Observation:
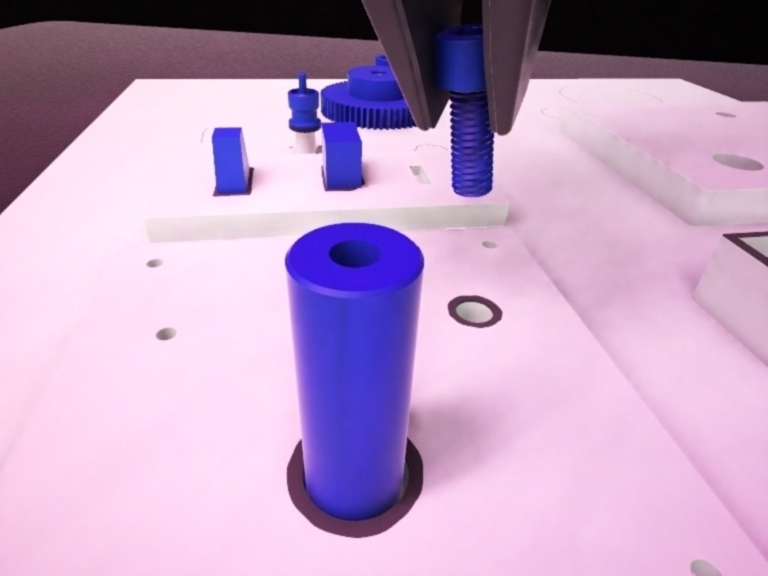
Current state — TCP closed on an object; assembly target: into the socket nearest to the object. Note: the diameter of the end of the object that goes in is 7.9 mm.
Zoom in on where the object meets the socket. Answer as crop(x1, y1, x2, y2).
crop(160, 0, 610, 450)
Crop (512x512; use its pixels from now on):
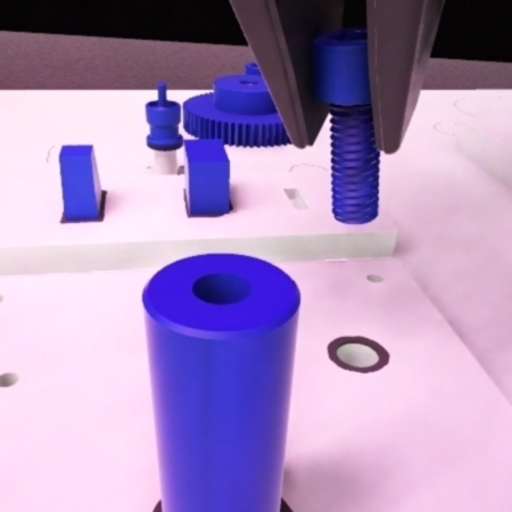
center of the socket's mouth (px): (357, 353)
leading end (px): (354, 213)
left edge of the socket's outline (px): (336, 349)
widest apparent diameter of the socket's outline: 43 px
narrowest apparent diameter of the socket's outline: 26 px
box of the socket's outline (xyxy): [336, 340, 378, 367]
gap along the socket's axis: 30.6 mm
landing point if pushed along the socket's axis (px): (334, 353)

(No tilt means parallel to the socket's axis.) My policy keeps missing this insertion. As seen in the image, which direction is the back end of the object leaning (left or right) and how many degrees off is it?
Left, 7 degrees

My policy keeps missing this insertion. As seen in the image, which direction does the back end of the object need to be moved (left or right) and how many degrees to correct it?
Right, 7 degrees

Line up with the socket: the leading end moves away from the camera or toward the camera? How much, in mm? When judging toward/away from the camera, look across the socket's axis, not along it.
away, 1.4 mm

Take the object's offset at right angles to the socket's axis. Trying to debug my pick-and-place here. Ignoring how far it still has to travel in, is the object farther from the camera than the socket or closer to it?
Closer

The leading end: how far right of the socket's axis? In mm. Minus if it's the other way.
-4.7

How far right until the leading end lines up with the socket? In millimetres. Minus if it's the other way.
4.7

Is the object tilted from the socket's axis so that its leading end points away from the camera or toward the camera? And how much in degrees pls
away, 4°

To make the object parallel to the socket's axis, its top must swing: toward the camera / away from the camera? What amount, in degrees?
away, 4°
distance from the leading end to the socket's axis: 4.9 mm
